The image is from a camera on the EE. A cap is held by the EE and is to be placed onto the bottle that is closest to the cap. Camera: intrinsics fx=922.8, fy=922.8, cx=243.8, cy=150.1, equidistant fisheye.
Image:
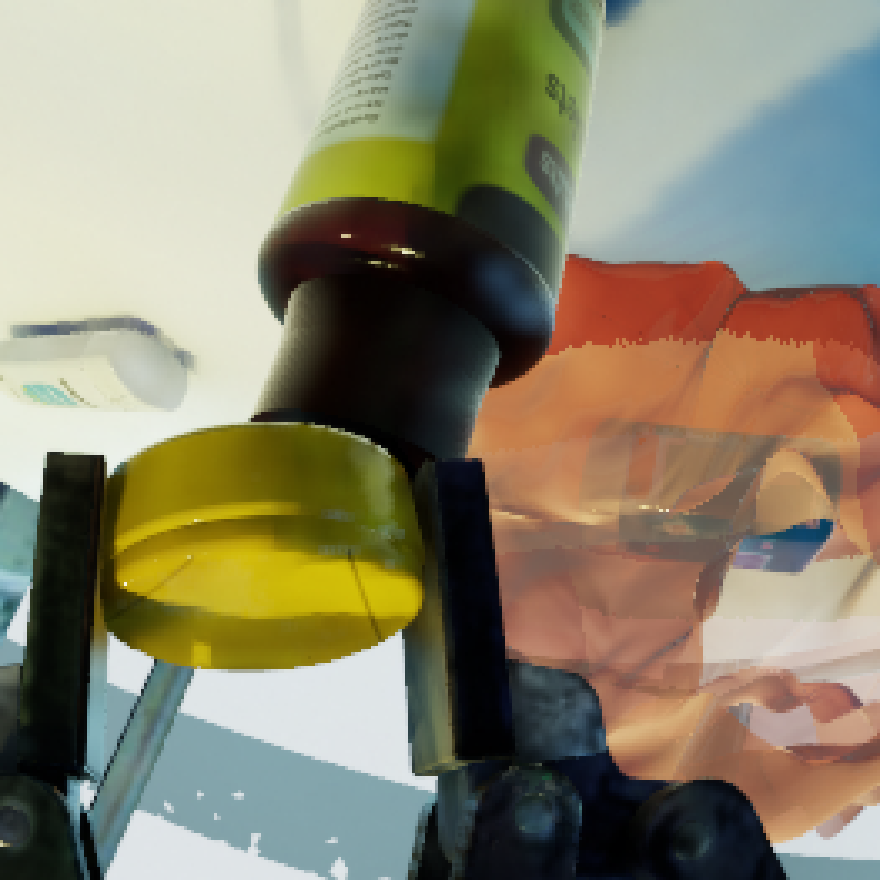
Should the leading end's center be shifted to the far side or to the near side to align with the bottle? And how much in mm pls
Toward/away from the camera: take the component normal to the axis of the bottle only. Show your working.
Leading end at (255, 508), bottle at (351, 460)
Gap along the axis ≈ 15.3 mm
Pushed straight on, it lands at (294, 406)
Its miss has a component of 32.4 px to the near side
Scale that way ≈ 2.31 px/mm
Offset = 32.4 / 2.31 = 14.0 mm
Final answer: far side, 14.0 mm
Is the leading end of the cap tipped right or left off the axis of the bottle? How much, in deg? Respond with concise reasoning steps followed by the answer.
Leading end at (255, 508)
10 mm back along its center line: (259, 576)
If it were straight, that would be at (228, 578)
The difference has a component of 28.7 px right
At about 8.03 px/mm, that's 28.7 / 8.03 = 3.6 mm
Its tail end leans asin(3.6 / 10) = 21° that way, so its leading end points left
Final answer: left, 21°
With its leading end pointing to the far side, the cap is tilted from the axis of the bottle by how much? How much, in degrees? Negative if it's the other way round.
+17
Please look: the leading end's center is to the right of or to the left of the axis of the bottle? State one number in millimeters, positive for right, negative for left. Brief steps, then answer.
Leading end at (255, 508), bottle at (351, 460)
Gap along the axis ≈ 15.3 mm
Pushed straight on, it lands at (294, 406)
Its miss has a component of 71.1 px left
Scale that way ≈ 7.03 px/mm
Offset = 71.1 / 7.03 = 10.1 mm
Final answer: -10.1
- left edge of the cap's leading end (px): (100, 499)
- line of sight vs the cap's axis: 60°
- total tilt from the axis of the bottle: 27°
